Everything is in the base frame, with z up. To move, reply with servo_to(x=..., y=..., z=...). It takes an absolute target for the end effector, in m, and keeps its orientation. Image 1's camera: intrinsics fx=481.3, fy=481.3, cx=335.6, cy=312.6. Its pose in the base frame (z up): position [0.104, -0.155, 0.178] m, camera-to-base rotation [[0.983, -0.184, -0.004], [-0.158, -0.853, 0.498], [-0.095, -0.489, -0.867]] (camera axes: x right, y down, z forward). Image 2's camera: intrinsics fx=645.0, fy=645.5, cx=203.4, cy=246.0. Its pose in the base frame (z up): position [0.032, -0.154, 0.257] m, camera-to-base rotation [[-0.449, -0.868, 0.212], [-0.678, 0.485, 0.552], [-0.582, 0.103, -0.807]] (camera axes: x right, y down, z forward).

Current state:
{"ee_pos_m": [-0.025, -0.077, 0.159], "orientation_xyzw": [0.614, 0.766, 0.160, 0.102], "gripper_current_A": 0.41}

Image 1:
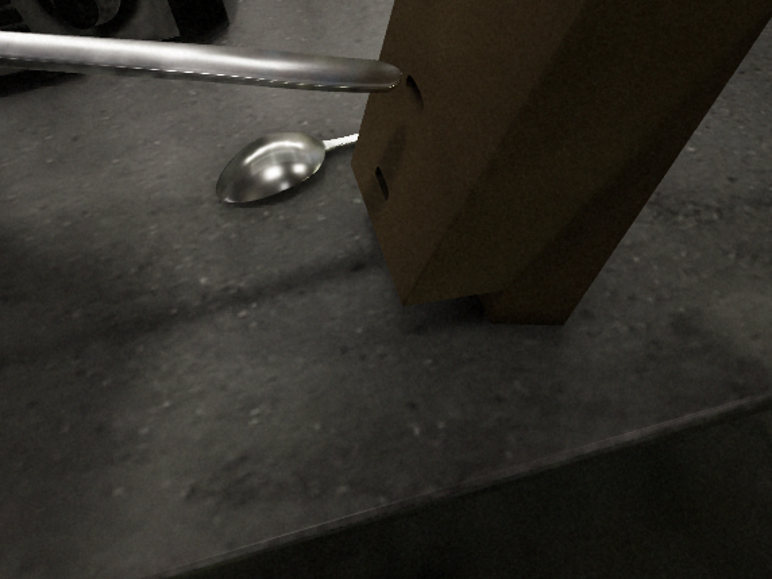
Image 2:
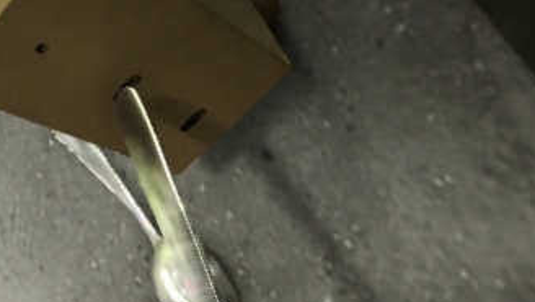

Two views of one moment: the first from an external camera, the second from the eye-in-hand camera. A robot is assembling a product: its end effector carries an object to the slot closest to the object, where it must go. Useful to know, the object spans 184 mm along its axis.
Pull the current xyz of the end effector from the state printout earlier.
[-0.025, -0.077, 0.159]
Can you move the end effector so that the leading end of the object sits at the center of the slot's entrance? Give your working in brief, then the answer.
Now at [-0.025, -0.077, 0.159]
Move by [0.005, 0.004, -0.009]
x: -0.025 + 0.005 = -0.020
y: -0.077 + 0.004 = -0.073
z: 0.159 - 0.009 = 0.150
So: servo_to(x=-0.020, y=-0.073, z=0.150)
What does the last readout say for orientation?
[0.614, 0.766, 0.160, 0.102]
